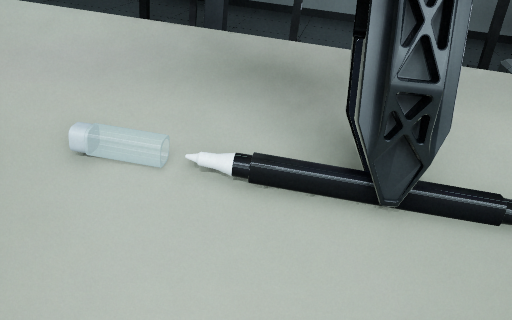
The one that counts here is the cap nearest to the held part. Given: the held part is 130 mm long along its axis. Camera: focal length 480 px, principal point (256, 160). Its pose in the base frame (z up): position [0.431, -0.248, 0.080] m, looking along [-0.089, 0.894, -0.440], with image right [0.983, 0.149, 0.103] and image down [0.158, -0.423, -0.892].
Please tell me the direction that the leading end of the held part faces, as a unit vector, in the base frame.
[-1.00, -0.01, 0.02]

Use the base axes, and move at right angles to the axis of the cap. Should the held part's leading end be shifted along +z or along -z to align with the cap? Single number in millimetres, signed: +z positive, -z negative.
+0.4

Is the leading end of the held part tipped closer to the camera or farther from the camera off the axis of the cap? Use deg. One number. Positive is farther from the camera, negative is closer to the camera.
-1

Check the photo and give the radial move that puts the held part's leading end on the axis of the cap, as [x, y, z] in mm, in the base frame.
[0.0, 0.3, 0.4]

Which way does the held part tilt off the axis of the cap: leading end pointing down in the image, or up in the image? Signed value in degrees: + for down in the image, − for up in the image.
0

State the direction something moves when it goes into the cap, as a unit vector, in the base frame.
[-1.00, 0.00, 0.01]

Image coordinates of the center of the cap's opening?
(164, 151)

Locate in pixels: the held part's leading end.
(184, 155)

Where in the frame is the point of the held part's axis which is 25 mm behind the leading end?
(255, 168)

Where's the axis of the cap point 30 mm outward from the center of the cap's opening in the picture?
(249, 165)

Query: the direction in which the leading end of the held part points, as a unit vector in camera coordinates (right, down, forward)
[-0.98, -0.17, 0.07]

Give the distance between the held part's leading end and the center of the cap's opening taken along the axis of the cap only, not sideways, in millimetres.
7.2

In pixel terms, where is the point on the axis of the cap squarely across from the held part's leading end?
(185, 154)

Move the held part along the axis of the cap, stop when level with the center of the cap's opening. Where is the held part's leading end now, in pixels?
(164, 152)
